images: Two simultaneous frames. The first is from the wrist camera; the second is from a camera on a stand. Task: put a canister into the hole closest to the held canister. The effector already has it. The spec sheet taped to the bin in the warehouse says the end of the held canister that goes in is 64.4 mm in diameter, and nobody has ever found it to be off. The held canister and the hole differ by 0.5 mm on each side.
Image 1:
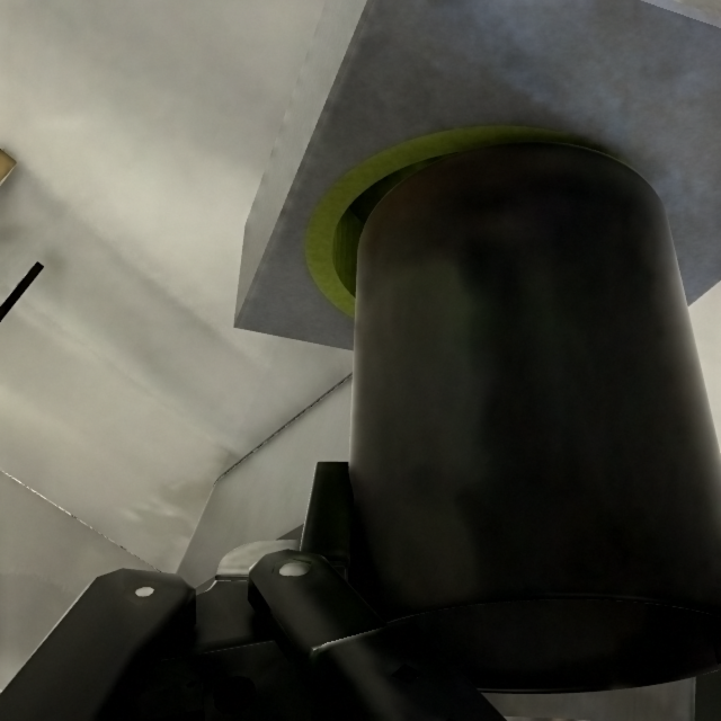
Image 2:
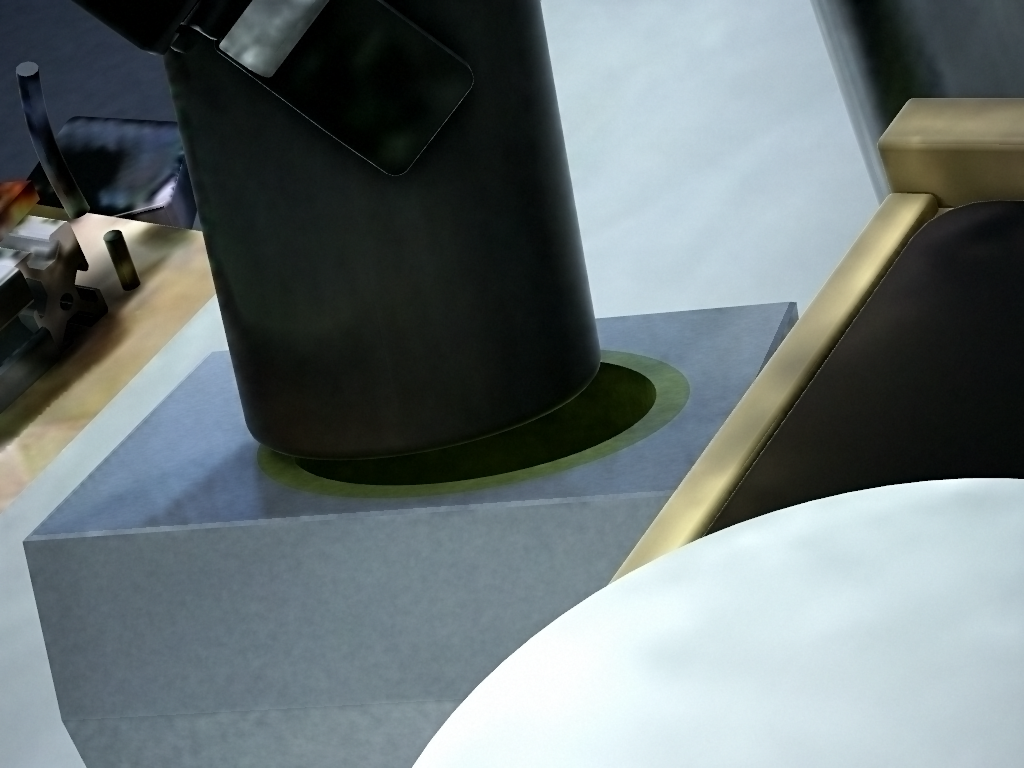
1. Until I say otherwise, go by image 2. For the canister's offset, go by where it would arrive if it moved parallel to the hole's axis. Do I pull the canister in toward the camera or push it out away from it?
Pull it in toward the camera, 4.9 mm.

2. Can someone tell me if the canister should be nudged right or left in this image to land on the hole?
It should be nudged right.
